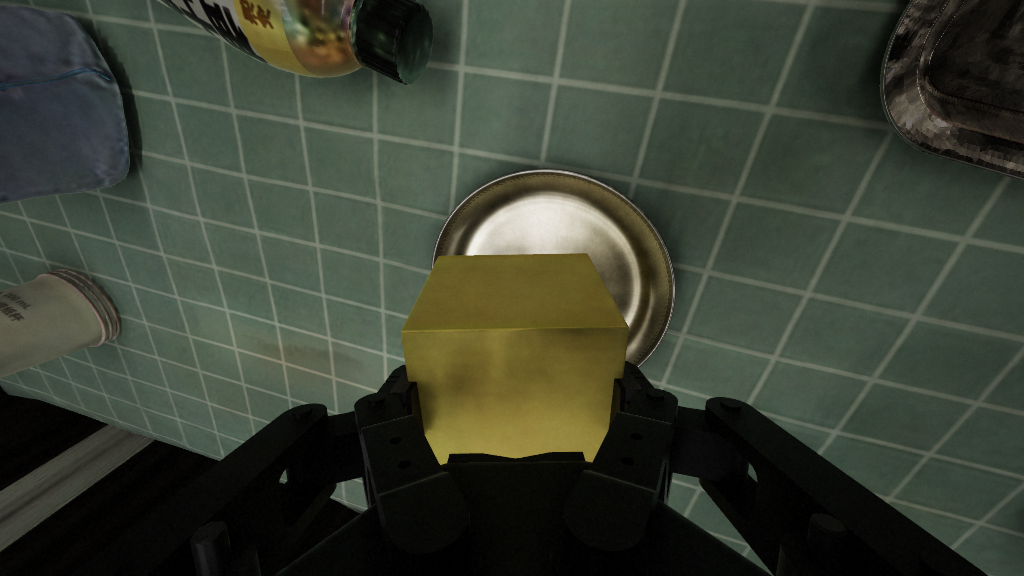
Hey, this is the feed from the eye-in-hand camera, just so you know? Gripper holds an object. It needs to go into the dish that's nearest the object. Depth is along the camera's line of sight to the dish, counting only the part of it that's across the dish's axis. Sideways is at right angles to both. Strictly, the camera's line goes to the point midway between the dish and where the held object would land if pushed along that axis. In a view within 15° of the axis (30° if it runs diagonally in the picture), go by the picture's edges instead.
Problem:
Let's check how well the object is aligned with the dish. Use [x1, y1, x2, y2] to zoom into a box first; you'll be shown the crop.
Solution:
[330, 110, 760, 540]
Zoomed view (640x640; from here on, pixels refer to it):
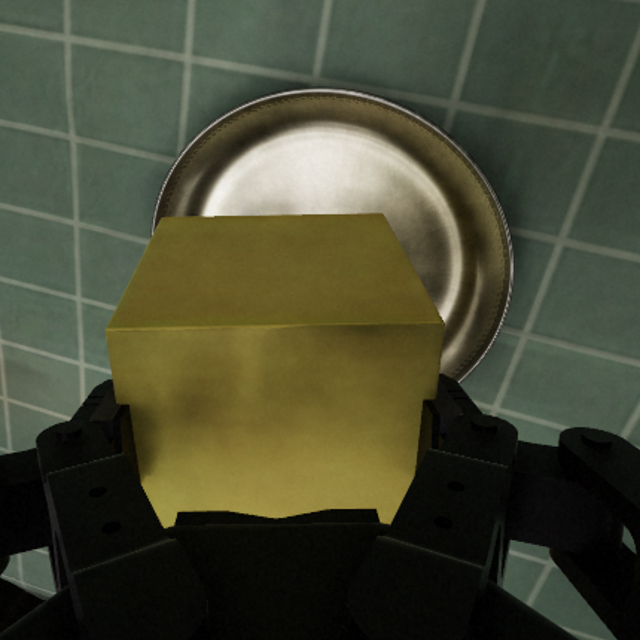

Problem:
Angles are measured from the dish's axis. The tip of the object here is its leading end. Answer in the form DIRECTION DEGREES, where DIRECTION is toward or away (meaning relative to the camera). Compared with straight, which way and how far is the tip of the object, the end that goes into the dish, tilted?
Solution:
away 6

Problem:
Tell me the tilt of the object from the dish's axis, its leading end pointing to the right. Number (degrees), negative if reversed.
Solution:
-14

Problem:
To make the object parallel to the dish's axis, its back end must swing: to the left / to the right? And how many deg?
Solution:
14° left

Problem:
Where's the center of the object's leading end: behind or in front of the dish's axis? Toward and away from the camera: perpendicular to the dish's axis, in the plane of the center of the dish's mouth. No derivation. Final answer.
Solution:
Behind

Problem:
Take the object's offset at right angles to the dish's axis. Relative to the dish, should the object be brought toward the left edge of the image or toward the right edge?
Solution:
It should be brought toward the right edge.

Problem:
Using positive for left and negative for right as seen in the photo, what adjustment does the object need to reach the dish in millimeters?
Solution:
-8.9 mm

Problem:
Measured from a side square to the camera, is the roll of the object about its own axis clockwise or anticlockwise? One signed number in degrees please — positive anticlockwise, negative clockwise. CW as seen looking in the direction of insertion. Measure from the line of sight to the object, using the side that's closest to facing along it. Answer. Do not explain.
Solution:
0
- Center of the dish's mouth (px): [316, 275]
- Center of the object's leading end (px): [273, 311]
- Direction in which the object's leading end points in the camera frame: [-0.01, -0.41, 0.91]
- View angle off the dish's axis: 27°
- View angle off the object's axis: 29°
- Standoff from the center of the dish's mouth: 27.3 mm
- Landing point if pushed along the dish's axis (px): [290, 277]
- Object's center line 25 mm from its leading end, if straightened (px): [253, 350]
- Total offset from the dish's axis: 10.6 mm
